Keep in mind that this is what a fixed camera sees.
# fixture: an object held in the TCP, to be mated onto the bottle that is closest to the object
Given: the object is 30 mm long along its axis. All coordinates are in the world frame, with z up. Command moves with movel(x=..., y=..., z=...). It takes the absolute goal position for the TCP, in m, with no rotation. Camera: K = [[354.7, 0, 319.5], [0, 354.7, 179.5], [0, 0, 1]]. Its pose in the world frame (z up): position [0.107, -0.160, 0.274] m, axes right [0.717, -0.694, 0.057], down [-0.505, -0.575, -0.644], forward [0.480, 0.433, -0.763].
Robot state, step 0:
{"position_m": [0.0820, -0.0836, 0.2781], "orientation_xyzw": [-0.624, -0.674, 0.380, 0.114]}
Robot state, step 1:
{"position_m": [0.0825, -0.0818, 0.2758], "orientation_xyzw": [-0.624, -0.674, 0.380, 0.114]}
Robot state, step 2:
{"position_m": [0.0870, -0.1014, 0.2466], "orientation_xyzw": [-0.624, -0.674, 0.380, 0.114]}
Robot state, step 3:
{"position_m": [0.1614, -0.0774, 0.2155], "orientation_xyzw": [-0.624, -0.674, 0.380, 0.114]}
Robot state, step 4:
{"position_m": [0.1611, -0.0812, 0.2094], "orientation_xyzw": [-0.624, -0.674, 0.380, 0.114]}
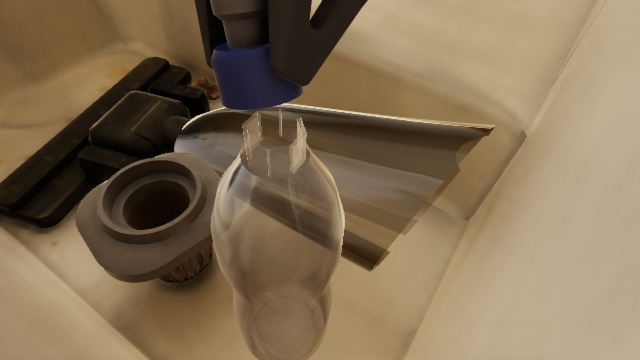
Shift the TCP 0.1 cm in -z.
movel(x=0.1611, y=-0.0812, z=0.2084)
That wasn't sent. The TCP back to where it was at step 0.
movel(x=0.0820, y=-0.0836, z=0.2781)
